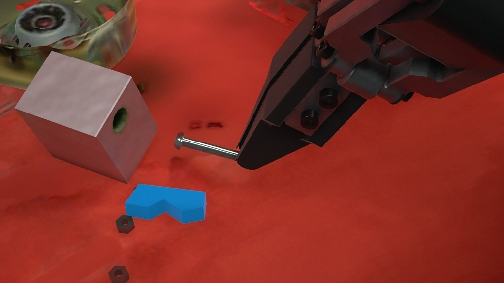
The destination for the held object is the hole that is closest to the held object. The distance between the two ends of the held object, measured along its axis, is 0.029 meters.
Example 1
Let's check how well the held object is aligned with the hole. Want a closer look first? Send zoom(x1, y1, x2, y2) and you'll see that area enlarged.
zoom(80, 40, 290, 250)
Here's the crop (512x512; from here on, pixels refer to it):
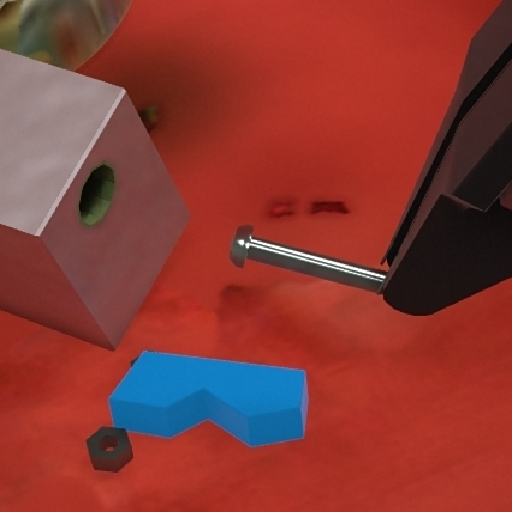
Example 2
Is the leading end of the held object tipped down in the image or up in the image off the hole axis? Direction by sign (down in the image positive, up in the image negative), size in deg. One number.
4
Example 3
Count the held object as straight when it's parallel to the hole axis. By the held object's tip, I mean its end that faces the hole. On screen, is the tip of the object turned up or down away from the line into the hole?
down
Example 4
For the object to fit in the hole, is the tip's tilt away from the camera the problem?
No
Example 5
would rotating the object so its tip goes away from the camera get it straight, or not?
yes
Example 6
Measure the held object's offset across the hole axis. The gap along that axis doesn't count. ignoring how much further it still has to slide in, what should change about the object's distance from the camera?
make it farther
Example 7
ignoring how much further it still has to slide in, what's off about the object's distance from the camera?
it's too close
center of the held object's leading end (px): (231, 242)
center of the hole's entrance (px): (97, 194)
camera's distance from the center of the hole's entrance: 29.3 cm
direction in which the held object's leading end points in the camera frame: [-0.96, -0.26, -0.09]
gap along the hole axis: 23 mm
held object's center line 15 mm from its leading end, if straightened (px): (328, 275)
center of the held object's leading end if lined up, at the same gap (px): (240, 243)
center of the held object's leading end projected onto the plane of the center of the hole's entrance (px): (86, 193)
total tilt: 25 deg
